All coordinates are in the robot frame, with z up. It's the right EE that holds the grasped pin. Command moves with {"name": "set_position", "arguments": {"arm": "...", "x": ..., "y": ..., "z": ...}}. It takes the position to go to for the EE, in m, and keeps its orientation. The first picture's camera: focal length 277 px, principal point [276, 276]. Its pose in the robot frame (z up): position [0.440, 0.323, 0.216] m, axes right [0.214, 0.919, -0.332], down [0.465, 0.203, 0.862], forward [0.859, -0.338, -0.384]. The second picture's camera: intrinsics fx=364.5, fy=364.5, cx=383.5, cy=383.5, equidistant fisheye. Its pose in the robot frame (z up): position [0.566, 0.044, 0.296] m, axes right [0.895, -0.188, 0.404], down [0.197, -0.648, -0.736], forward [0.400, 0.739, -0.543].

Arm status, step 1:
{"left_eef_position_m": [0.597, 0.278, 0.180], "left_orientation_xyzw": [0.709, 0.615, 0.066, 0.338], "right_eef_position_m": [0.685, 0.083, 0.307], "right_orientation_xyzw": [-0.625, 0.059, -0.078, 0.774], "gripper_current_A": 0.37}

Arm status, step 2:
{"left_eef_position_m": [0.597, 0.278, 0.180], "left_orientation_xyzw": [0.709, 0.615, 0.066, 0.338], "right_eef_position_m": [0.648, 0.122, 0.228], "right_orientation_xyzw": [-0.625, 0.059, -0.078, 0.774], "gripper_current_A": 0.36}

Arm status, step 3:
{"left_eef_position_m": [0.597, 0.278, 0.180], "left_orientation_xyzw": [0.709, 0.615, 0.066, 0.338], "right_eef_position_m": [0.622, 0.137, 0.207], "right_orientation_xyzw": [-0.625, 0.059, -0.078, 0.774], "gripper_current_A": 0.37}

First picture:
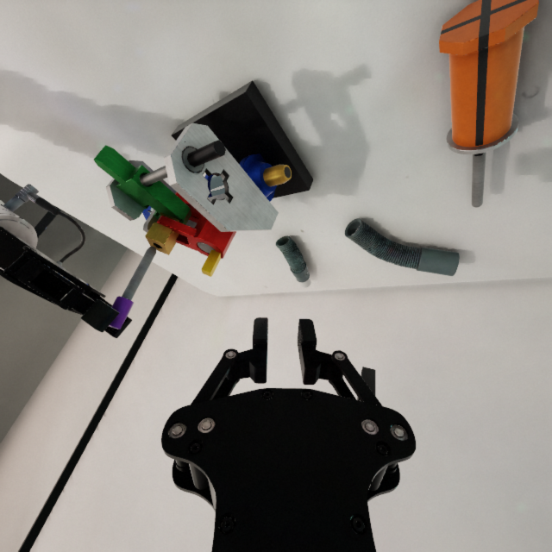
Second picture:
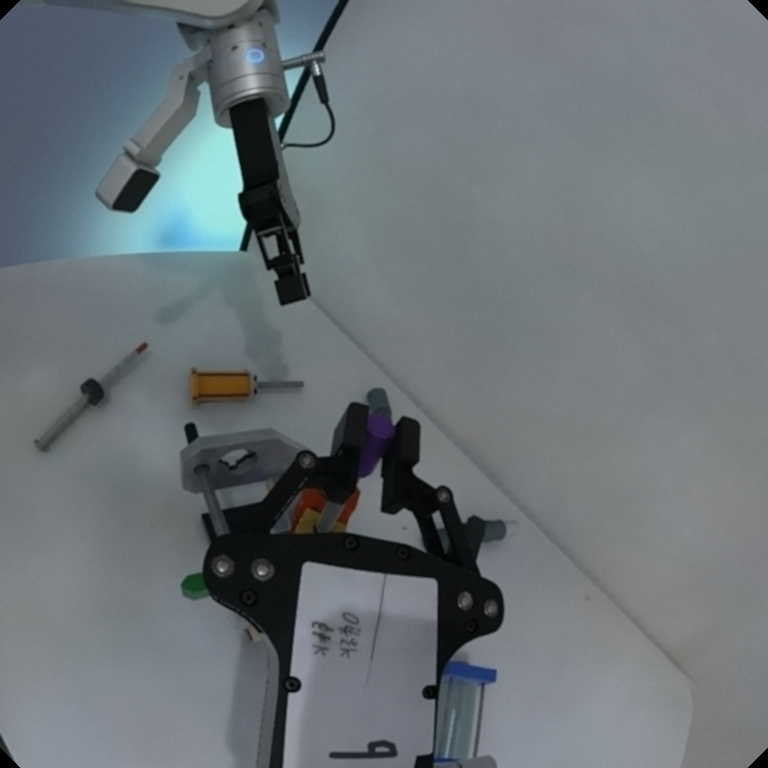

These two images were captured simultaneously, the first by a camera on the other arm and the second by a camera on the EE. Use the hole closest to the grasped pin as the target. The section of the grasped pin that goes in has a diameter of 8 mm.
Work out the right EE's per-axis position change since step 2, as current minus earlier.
[-0.026, 0.015, -0.021]

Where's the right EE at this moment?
[0.622, 0.137, 0.207]

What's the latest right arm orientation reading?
[-0.625, 0.059, -0.078, 0.774]

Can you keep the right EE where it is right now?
{"name": "set_position", "arguments": {"arm": "right", "x": 0.622, "y": 0.137, "z": 0.207}}
